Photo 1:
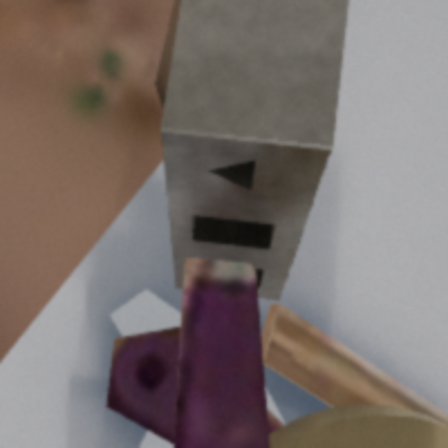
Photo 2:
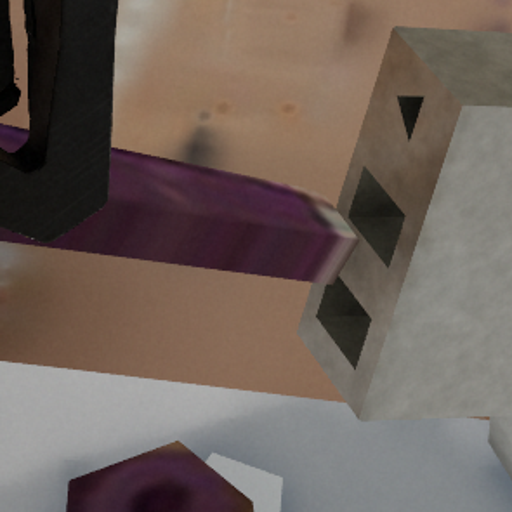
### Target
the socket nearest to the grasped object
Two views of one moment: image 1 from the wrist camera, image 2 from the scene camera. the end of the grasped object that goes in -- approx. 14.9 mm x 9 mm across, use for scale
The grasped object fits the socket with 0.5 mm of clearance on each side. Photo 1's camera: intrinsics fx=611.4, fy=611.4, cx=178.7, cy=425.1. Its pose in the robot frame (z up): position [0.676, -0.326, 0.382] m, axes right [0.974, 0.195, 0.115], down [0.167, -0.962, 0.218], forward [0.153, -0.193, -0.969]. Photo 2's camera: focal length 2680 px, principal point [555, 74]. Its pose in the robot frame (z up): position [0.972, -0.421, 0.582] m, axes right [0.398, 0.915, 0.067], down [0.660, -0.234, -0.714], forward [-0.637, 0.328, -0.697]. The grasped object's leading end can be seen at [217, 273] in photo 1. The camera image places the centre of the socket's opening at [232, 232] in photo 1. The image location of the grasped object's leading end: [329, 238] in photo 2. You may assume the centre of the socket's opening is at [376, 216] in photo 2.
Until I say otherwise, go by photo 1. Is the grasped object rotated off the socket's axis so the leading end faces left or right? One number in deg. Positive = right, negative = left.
-7
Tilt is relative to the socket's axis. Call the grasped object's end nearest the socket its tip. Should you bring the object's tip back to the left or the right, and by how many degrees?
The right, 7°
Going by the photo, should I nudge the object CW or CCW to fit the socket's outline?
Nudge it 3° CCW.
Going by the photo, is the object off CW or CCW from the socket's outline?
It's off 3° CW.
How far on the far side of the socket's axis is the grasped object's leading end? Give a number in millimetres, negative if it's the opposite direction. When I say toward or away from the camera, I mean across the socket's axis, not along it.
5.3
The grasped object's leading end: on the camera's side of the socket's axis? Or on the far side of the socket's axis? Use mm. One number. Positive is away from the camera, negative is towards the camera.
5.3
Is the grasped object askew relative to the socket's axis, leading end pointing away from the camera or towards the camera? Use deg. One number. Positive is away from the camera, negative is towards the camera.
13
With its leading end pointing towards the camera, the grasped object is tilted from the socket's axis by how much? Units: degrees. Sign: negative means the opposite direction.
-13
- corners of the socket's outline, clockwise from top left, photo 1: [191, 215], [275, 224], [269, 249], [192, 240]
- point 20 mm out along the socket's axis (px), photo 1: [218, 330]
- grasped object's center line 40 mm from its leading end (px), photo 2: [135, 204]
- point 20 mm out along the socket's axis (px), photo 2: [266, 215]
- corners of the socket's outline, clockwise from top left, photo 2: [364, 165], [405, 216], [388, 268], [347, 217]
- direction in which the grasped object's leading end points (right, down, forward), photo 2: [0.68, 0.17, 0.72]
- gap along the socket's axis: 6.3 mm
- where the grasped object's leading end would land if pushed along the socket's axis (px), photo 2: [362, 238]
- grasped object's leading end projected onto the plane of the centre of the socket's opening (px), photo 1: [221, 244]
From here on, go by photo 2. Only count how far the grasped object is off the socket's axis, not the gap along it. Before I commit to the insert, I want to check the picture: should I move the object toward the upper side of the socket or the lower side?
Move it toward the upper side in the picture.
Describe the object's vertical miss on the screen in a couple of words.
Too far down
